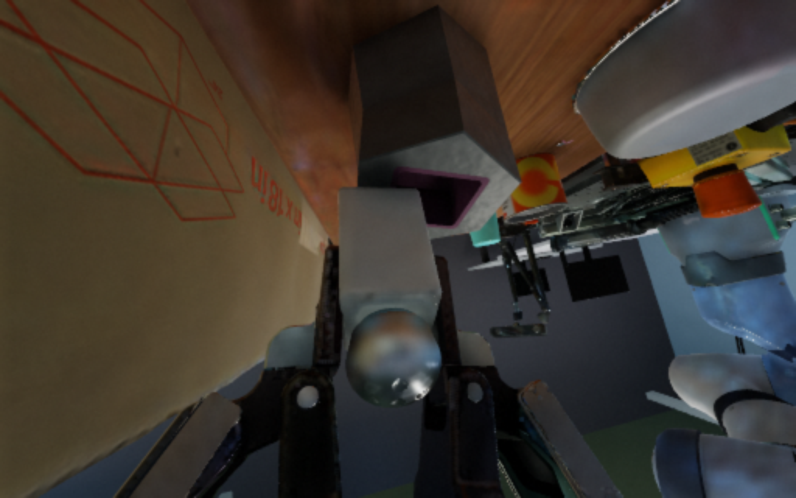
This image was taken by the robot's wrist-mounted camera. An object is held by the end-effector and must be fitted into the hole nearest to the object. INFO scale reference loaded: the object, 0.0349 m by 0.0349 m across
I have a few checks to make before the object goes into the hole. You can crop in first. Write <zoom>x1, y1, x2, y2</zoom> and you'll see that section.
<zoom>180, 120, 540, 480</zoom>
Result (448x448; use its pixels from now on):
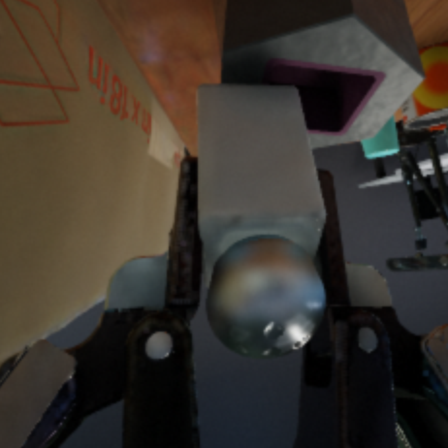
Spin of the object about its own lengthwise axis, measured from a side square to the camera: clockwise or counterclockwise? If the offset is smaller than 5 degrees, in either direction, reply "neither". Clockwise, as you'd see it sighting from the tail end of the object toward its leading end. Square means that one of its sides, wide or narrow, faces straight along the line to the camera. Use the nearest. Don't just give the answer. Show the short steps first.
Across its leading end, its midline runs from [199, 125] to [292, 126]
Square to the camera, that would run from [199, 130] to [292, 121]
So it's rolled about 7° clockwise
So: clockwise
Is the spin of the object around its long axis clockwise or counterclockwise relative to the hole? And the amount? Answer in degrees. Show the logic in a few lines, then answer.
Across its leading end, its midline runs from [199, 125] to [292, 126]
Matched to the hole, that would run from [199, 122] to [291, 128]
So it's rolled about 4° counterclockwise
So: counterclockwise, 4 degrees
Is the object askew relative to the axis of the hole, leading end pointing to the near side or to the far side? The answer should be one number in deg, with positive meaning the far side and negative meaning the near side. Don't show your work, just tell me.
23
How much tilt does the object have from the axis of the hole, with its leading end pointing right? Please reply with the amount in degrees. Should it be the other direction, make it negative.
-7
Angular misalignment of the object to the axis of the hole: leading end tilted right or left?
left
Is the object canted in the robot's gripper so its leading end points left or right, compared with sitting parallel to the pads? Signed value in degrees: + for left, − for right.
0
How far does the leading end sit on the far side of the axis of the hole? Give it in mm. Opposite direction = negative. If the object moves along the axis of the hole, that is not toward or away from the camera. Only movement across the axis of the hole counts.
-1.2
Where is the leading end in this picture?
[246, 126]
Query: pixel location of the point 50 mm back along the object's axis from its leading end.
[258, 232]
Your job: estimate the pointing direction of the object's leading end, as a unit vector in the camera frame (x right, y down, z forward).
[-0.12, -0.63, 0.77]
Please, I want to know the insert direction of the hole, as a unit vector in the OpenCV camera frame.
[-0.01, -0.89, 0.46]
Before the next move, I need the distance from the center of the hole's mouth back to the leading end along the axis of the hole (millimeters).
10.5 mm
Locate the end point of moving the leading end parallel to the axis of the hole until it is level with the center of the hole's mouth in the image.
[247, 103]
